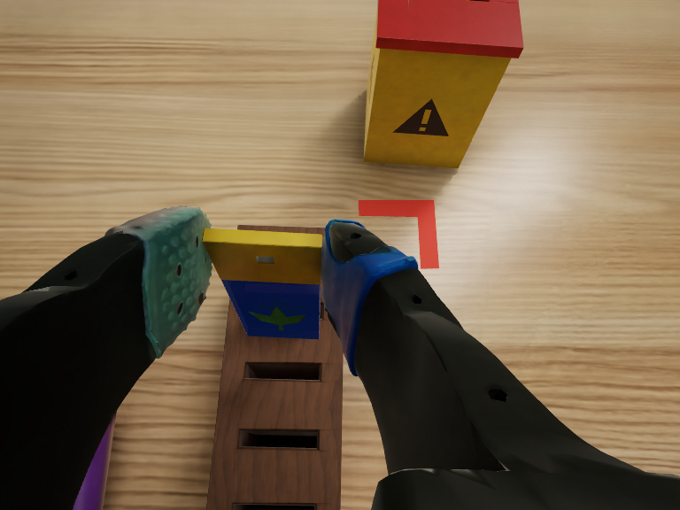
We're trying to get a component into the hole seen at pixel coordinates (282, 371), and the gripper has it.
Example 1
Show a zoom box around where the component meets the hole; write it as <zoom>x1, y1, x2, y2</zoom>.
<zoom>180, 180, 380, 380</zoom>
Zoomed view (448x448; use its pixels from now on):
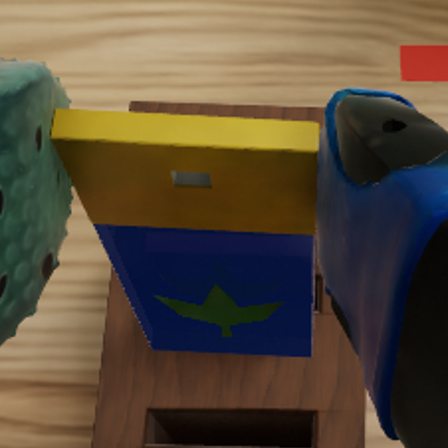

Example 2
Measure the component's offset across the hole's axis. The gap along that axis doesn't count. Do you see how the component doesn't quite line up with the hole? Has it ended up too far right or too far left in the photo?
It's ended up too far right.

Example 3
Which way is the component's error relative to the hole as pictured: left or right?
Right

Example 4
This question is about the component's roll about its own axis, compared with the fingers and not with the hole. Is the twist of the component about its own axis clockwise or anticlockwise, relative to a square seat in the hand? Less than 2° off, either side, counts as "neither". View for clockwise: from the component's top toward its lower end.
neither

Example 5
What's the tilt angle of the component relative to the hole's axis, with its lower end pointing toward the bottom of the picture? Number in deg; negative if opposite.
3

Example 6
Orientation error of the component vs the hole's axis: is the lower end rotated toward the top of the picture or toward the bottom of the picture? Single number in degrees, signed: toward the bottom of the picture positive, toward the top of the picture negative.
3

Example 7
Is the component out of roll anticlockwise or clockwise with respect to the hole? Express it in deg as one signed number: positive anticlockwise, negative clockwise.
-1

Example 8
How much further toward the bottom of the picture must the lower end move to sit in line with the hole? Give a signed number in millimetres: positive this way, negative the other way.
11.2

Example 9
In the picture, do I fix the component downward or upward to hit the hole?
Fix it downward in the picture.
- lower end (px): (232, 344)
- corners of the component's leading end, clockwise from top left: (153, 331), (313, 338), (312, 358), (151, 350)
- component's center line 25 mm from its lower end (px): (221, 295)
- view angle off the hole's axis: 10°
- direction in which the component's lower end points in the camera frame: [-0.04, 0.42, 0.90]

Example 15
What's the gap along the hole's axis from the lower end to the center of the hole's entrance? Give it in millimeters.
Hard to tell from nearly end-on: about 7 to 27 mm. A look from the side would help.
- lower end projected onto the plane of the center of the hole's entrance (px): (239, 363)
